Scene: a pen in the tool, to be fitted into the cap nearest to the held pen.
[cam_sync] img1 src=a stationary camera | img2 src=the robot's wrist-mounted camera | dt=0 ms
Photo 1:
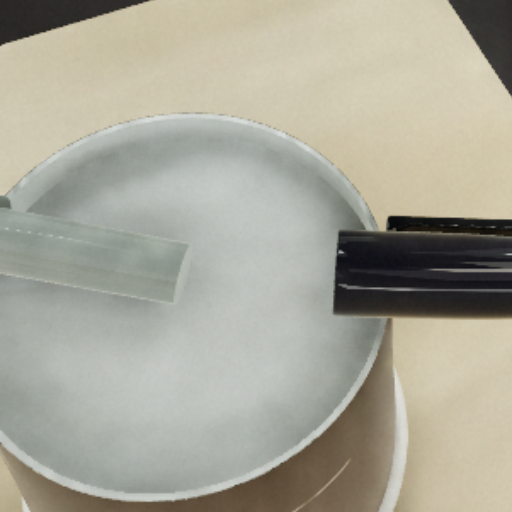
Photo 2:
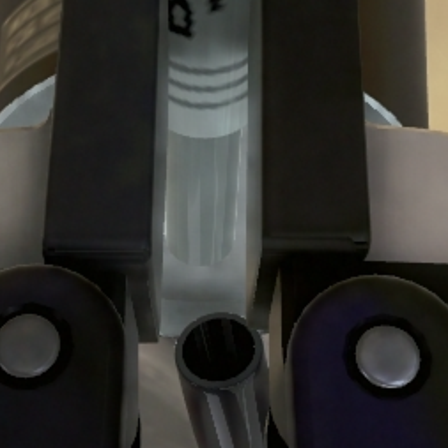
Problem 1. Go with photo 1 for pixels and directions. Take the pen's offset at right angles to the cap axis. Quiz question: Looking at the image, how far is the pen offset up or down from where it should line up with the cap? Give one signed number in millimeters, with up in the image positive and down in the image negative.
-1 mm
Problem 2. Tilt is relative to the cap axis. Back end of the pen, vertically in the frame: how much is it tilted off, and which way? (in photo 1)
9.1°, up
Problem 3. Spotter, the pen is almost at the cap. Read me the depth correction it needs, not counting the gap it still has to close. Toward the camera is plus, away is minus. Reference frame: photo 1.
+3 mm
